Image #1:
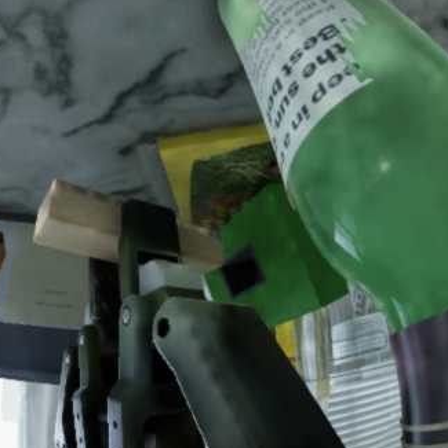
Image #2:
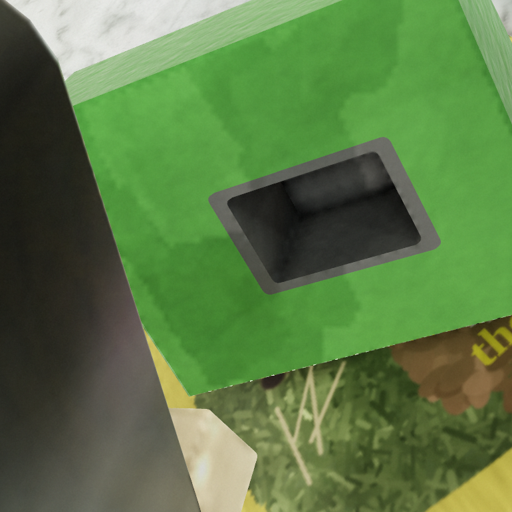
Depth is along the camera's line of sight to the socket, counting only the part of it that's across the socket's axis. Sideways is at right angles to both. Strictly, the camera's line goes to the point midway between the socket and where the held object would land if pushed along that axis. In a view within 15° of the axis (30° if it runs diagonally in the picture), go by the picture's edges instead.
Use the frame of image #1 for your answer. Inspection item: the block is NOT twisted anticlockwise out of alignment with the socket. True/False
True
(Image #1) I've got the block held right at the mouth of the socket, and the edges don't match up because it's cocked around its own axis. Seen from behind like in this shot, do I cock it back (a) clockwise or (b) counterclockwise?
b
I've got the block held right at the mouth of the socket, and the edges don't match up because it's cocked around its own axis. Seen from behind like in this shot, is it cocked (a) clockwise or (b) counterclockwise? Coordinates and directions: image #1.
a
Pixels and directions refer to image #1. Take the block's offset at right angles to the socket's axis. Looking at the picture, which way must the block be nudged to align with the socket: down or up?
Down
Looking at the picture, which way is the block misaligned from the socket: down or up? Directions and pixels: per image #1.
Up
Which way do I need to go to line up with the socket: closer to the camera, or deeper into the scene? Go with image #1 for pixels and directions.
Deeper into the scene.
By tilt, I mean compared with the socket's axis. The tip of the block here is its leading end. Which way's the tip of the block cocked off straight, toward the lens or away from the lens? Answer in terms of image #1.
Away
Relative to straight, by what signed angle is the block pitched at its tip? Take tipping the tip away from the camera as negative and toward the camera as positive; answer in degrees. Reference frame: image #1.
-8°
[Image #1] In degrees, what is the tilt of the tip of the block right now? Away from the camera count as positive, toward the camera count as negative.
+8°
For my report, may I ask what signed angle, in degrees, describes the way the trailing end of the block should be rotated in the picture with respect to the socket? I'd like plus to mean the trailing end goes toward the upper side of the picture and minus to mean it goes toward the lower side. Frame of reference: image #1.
-20°
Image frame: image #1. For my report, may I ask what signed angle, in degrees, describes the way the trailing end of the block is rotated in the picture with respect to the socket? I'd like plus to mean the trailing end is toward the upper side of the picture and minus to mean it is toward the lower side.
+20°
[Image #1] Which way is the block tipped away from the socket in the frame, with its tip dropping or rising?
dropping
